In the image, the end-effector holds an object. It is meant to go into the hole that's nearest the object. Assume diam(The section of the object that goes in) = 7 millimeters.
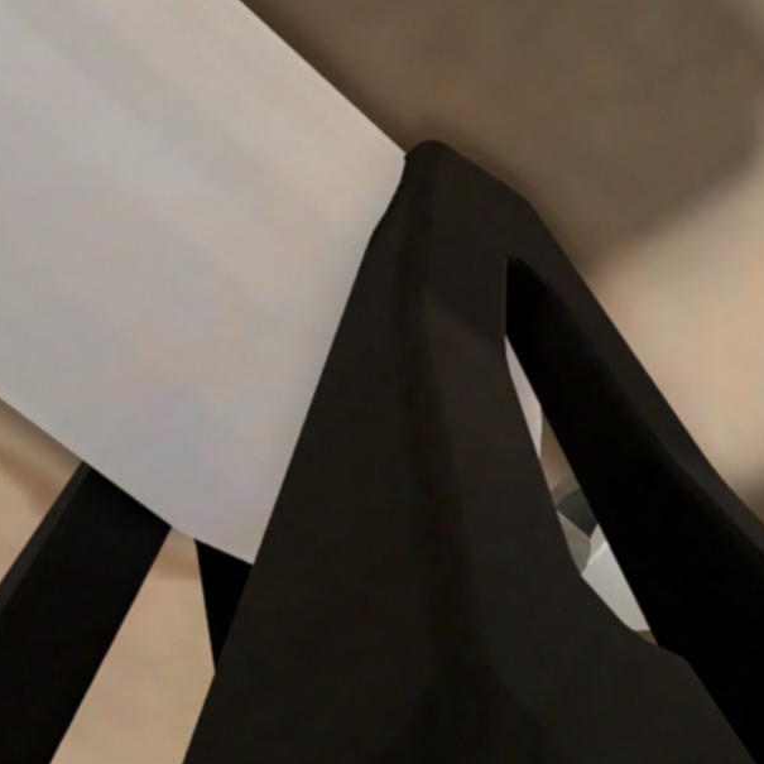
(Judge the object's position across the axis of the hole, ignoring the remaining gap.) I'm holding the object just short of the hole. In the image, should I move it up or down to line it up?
up
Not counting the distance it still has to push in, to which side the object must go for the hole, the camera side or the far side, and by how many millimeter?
To the far side, 4.5 mm.
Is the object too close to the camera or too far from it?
Too close
